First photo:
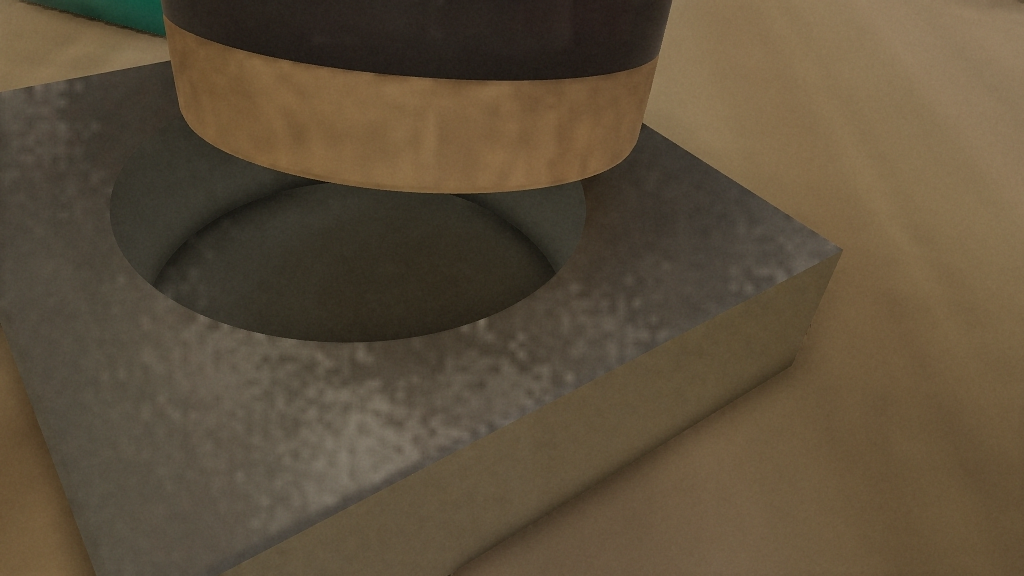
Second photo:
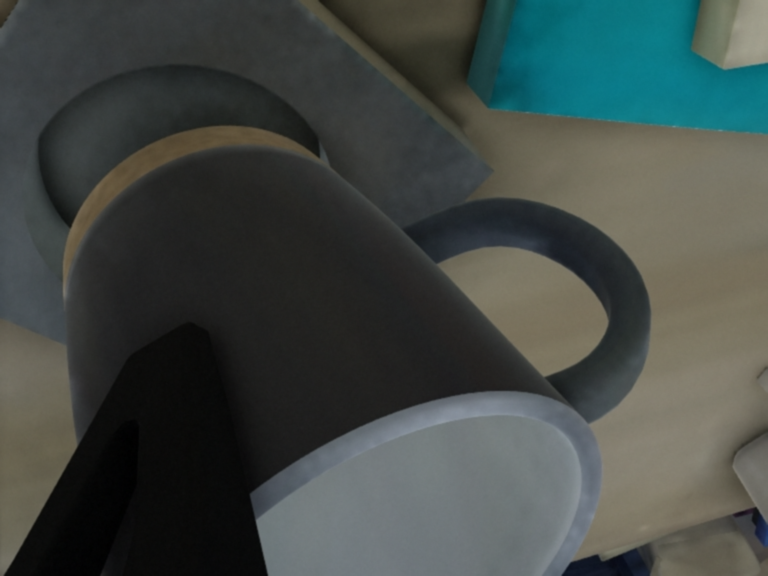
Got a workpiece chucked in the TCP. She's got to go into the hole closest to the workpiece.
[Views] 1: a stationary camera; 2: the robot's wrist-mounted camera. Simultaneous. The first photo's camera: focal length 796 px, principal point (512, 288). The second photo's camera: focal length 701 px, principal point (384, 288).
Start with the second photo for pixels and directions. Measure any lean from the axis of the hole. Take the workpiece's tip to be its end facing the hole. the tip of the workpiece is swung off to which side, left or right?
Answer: left
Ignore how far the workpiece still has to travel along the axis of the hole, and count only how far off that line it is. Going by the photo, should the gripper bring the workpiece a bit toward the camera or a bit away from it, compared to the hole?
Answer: A bit toward the camera, 7.8 mm.
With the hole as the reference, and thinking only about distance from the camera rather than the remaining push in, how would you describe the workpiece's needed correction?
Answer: Closer to the camera
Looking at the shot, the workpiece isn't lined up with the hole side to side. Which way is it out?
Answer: Right
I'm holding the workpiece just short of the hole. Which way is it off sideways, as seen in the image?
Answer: Right.
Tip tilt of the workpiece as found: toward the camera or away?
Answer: As found, the tip is tilted 3° away from the camera.
